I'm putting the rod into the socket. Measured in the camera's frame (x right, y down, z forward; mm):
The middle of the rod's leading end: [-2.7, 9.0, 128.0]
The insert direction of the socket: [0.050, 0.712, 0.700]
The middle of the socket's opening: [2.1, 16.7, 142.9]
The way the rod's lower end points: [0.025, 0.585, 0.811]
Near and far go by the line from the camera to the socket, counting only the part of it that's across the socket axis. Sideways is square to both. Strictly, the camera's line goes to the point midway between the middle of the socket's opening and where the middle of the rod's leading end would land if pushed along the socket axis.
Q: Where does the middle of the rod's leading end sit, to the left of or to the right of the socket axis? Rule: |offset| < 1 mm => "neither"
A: left
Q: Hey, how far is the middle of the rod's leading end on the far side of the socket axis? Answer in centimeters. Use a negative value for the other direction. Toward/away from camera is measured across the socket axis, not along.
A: -0.5
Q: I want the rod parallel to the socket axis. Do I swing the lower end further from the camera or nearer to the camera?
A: nearer
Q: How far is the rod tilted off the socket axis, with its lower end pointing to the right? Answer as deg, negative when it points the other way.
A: -0.8
